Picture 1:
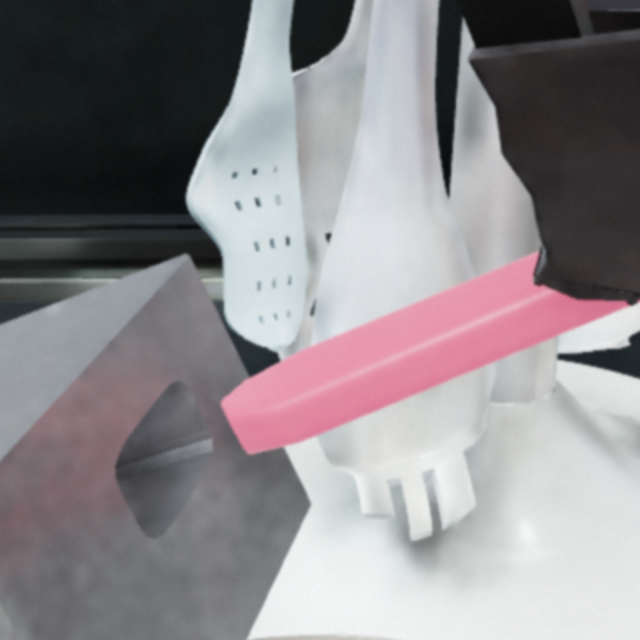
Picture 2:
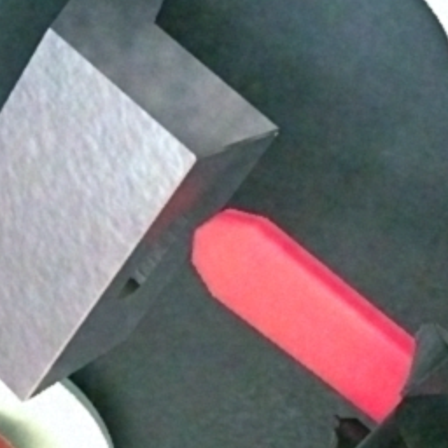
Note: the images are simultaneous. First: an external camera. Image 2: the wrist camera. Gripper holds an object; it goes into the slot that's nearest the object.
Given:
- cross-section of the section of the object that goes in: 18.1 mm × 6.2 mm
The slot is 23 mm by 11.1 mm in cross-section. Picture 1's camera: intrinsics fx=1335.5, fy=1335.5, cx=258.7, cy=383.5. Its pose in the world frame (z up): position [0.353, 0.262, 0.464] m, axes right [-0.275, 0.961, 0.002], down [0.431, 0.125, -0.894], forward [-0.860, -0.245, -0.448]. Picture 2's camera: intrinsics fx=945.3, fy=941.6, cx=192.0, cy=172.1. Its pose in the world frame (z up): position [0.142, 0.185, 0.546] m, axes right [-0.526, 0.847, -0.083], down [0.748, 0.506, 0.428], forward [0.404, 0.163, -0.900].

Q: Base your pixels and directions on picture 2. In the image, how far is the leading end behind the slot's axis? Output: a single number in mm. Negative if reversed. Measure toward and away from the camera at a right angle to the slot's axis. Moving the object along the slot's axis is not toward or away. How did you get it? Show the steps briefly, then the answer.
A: Picture 2: leading end at (204, 225), slot at (154, 256)
Picture 1: leading end at (234, 419), slot at (167, 456)
Let g be the gap along the axis, d the offset away from picture 2's camera, and s the offset downward in picture 2
s ≈ -10.7 mm
In picture 2 it looks 3.0 mm out along the axis: 0.98 g + 0.22 d + 0.01 s = 3.0
In picture 1 it looks -1.8 mm across the axis (down is positive): 0.99 d - 0.13 s = -1.8
Solving: g = 3.9 mm, d = -3.2 mm
So: -3.2
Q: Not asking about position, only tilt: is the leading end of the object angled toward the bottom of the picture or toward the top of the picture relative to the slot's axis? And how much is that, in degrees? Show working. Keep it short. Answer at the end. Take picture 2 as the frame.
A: Leading end at (204, 225)
30 mm back along its center line: (327, 331)
If it were straight, that would be at (325, 334)
The difference has a component of 3.1 px toward the top of the picture
At about 5.55 px/mm, that's 3.1 / 5.55 = 0.6 mm
Its tail end leans asin(0.6 / 30) = 1° that way, so its leading end points toward the bottom of the picture
So: Down, 1 degree
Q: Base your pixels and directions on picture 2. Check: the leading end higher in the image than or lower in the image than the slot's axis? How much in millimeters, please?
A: Higher, 10.7 mm
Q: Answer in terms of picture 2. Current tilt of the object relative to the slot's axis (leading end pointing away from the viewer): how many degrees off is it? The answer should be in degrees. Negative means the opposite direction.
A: 3
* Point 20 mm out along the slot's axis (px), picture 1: (326, 407)
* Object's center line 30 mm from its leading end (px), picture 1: (469, 330)
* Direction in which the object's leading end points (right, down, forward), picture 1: [-0.86, 0.34, 0.39]
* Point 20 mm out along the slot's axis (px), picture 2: (230, 326)
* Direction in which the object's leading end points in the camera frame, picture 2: [-0.73, -0.62, 0.30]
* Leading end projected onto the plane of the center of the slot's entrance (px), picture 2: (189, 212)
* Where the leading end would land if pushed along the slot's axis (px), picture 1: (206, 428)
